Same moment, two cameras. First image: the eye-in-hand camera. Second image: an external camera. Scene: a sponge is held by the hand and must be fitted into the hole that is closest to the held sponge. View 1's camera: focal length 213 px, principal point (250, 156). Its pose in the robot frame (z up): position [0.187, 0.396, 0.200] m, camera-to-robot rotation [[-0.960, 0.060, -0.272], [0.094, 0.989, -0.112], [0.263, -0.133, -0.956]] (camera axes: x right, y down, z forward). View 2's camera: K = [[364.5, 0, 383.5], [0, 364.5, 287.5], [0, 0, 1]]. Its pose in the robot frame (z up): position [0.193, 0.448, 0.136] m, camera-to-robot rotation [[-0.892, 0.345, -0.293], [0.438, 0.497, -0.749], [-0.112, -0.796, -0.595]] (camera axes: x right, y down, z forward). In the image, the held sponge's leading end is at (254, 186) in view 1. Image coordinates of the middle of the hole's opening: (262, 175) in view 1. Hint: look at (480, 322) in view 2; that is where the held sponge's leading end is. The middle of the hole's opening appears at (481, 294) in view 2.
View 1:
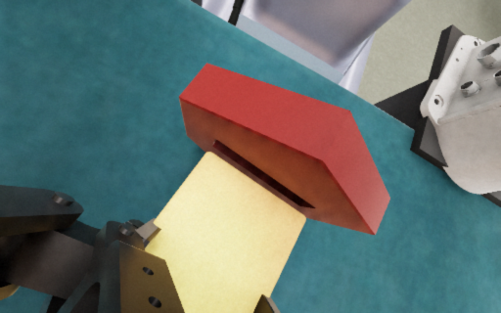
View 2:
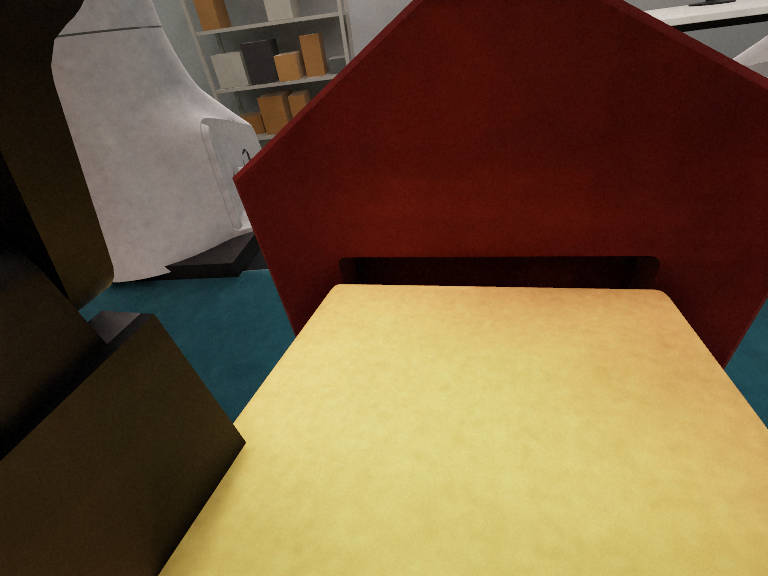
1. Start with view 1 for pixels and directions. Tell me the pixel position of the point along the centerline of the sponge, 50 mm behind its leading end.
(205, 269)
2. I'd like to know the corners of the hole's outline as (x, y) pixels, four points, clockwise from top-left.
(214, 138), (317, 208), (299, 206), (212, 146)
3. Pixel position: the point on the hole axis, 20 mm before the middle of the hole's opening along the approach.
(243, 205)
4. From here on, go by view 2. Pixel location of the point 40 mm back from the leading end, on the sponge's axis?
(476, 495)
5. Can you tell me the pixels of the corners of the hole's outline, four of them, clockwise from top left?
(336, 257), (663, 255), (635, 334), (353, 322)
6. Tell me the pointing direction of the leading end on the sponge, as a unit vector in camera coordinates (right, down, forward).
[0.23, -0.50, 0.83]
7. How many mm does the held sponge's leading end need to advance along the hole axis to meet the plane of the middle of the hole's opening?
7 mm
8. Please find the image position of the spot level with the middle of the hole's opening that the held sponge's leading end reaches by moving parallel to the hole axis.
(480, 302)
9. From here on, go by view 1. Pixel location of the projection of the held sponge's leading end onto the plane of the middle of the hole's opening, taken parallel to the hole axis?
(260, 176)
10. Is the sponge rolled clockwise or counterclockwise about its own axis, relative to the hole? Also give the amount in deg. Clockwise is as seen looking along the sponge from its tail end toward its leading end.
0 deg
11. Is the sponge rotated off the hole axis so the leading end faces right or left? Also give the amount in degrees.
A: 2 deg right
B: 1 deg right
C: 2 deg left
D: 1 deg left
C
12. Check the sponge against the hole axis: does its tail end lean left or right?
Right
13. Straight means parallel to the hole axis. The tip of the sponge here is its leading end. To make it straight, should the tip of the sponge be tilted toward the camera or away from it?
The tip should be tilted 7° toward the camera.
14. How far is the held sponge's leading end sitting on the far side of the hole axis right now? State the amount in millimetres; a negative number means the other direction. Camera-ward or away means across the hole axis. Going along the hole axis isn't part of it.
2
